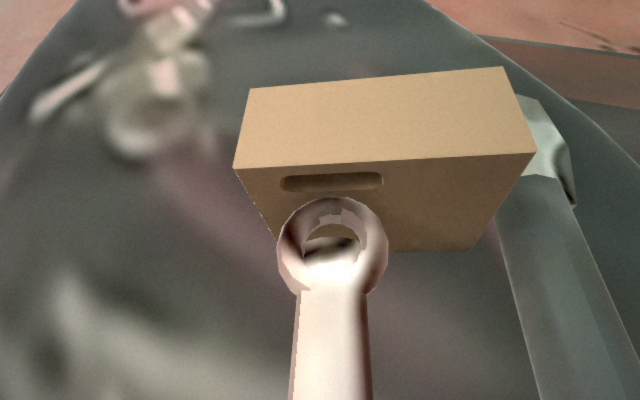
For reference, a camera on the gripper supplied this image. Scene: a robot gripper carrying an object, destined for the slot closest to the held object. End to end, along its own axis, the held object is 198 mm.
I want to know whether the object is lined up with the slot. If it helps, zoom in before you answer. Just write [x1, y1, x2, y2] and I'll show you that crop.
[210, 110, 500, 400]
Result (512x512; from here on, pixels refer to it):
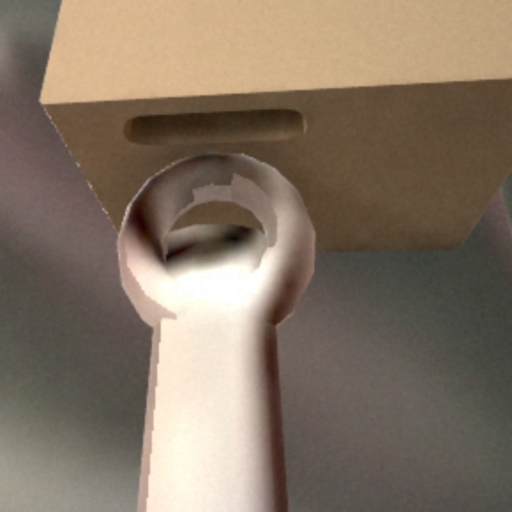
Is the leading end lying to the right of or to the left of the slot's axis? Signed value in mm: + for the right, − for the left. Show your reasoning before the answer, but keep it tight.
Leading end at (214, 155), slot at (213, 128)
Gap along the axis ≈ 2.6 mm
Pushed straight in, it lands at (214, 141)
Its miss has a component of 1.4 px to the right
Scale that way ≈ 6.66 px/mm
Offset = 1.4 / 6.66 = 0.2 mm
So: 0.2
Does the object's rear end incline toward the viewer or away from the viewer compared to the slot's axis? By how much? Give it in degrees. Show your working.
If it were straight, the object would be seen about 58° from end-on
It's seen about 48° from end-on
Its rear end leans 58 - 48 = 10° toward the viewer, so its leading end points away from the viewer
So: 10° toward
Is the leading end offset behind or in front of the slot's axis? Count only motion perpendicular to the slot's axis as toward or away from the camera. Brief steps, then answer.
Leading end at (214, 155), slot at (213, 128)
Gap along the axis ≈ 2.6 mm
Pushed straight in, it lands at (214, 141)
Its miss has a component of 13.2 px away from the viewer
Scale that way ≈ 3.75 px/mm
Offset = 13.2 / 3.75 = 3.5 mm
So: Behind
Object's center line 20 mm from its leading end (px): (211, 272)
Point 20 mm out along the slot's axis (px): (210, 255)
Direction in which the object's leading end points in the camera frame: [0.04, -0.74, 0.67]
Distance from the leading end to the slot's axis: 3.5 mm
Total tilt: 10°
